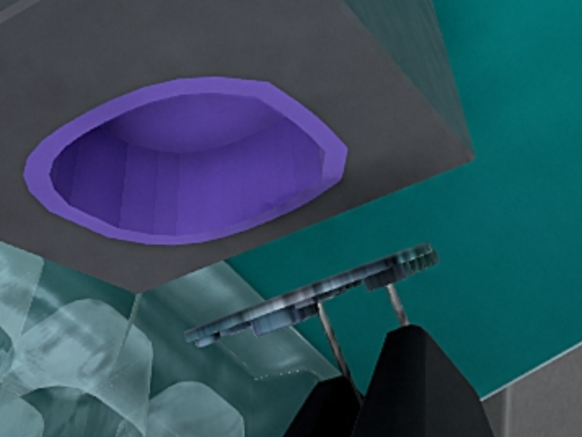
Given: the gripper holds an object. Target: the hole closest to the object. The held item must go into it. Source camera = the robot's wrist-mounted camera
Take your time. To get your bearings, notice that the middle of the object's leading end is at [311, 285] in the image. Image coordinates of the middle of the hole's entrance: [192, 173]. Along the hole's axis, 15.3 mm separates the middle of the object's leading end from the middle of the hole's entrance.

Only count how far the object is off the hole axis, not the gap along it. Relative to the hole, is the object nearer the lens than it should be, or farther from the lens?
Nearer

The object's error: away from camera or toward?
Toward the camera.

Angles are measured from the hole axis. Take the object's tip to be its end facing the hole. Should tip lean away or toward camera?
away

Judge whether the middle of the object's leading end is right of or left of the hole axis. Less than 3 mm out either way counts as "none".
Right

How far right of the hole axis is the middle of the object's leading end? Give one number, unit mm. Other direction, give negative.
11.8
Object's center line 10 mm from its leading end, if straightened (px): [320, 393]

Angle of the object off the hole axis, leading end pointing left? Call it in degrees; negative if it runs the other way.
15

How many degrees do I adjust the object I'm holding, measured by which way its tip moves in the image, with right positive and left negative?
15°
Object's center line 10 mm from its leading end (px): [344, 390]
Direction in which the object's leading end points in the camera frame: [-0.34, -0.91, 0.25]
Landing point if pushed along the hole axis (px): [299, 153]
